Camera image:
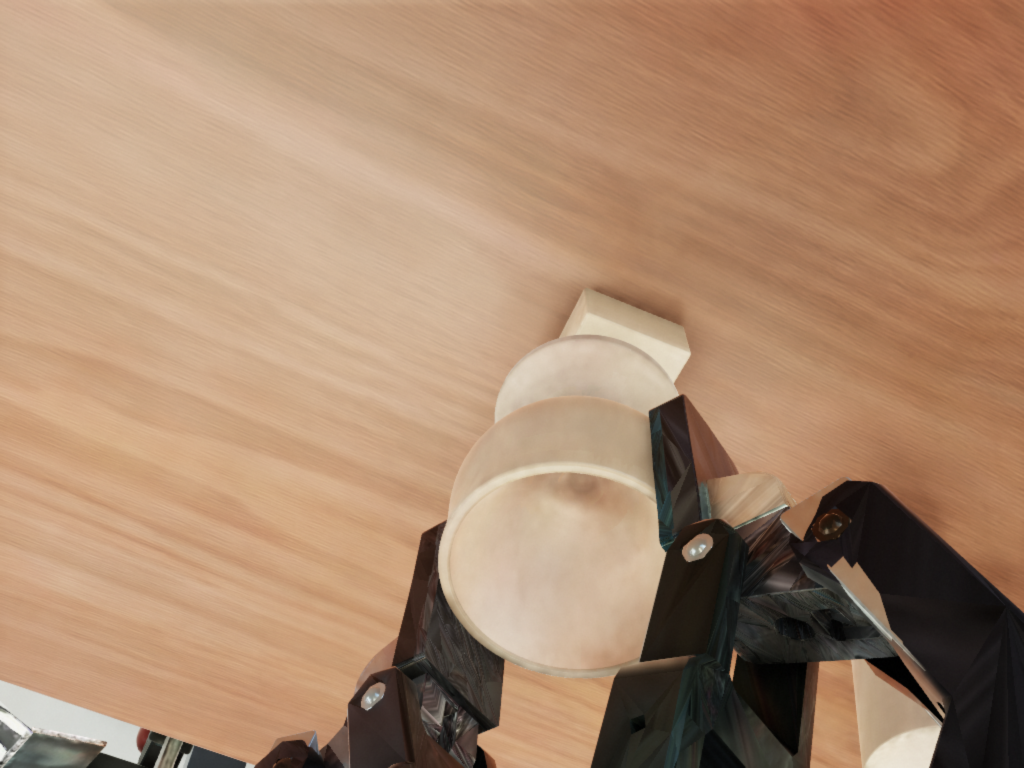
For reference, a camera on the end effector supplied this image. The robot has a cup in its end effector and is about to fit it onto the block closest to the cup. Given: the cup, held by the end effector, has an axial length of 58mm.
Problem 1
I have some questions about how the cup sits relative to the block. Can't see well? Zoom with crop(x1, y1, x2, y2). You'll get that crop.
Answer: crop(250, 100, 860, 710)
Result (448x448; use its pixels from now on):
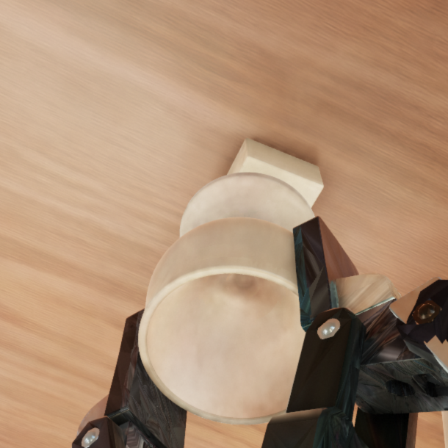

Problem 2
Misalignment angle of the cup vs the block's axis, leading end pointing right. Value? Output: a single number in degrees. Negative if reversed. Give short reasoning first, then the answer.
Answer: Leading end at (248, 232)
50 mm back along its center line: (237, 331)
If it were straight, that would be at (255, 346)
The difference has a component of 17.2 px left
At about 4.1 px/mm, that's 17.2 / 4.1 = 4.2 mm
Its tail end leans asin(4.2 / 50) = 5° that way, so its leading end points right
Answer: 5

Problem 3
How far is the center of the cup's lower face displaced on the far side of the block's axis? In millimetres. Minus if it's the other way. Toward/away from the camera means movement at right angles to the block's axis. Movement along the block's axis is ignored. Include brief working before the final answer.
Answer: Leading end at (248, 232), block at (268, 204)
Gap along the axis ≈ 30.7 mm
Pushed straight on, it lands at (245, 182)
Its miss has a component of 24.0 px towards the camera
Scale that way ≈ 2.49 px/mm
Offset = 24.0 / 2.49 = 9.6 mm
Answer: -9.6

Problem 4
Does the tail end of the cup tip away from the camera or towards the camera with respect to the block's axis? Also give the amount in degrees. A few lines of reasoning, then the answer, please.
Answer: Leading end at (248, 232)
50 mm back along its center line: (237, 331)
If it were straight, that would be at (255, 346)
The difference has a component of 14.6 px towards the camera
At about 3.08 px/mm, that's 14.6 / 3.08 = 4.7 mm
Its tail end leans asin(4.7 / 50) = 5° that way, so its leading end points away from the camera
Answer: 5 degrees towards
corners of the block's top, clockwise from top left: (247, 155), (325, 186), (287, 250), (212, 222)
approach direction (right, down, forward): [0.03, -0.53, 0.85]
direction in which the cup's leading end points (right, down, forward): [0.13, -0.45, 0.88]
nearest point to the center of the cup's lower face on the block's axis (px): (273, 256)
